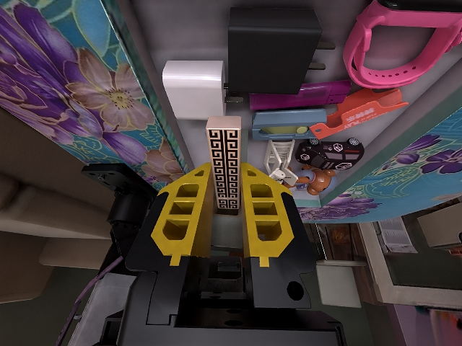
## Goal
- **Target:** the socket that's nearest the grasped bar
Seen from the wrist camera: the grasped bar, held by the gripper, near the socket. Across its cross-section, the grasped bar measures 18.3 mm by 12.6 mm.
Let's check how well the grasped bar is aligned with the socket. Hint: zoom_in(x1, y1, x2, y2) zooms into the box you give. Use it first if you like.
zoom_in(190, 130, 290, 230)
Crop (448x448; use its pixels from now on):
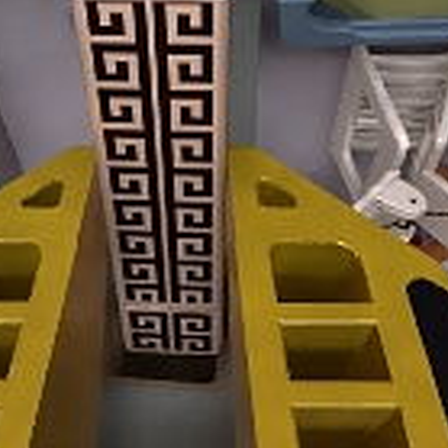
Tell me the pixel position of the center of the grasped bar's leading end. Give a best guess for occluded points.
[174, 328]
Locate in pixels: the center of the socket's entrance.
[164, 342]
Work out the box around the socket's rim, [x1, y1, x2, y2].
[106, 301, 220, 384]
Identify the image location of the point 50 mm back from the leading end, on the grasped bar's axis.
[162, 145]
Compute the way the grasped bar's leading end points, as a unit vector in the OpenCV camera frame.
[0.02, 0.66, 0.75]
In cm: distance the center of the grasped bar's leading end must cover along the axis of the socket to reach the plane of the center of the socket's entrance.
0.32 cm
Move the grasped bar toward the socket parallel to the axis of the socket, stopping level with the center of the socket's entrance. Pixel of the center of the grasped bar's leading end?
[174, 333]
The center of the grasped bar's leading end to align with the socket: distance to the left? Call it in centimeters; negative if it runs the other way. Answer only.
0.22
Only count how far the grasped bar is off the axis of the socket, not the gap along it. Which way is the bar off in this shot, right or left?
It's off to the right.
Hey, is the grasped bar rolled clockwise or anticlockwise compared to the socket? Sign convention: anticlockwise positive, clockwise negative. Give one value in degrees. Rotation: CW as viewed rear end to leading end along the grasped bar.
2
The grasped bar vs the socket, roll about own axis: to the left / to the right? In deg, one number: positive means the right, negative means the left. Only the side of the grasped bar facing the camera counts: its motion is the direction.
2
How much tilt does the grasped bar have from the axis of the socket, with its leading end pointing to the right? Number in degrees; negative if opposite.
-1
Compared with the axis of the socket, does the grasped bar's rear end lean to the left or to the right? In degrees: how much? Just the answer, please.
Right, 1°
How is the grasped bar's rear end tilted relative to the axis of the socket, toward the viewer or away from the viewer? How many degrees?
Away, 12°
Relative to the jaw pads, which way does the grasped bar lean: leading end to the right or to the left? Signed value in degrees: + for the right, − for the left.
0
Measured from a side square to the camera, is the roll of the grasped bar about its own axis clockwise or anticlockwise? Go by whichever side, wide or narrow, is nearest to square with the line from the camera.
Clockwise
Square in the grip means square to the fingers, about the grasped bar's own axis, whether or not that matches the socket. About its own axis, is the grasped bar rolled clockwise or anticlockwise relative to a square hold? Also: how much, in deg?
Clockwise, 2°
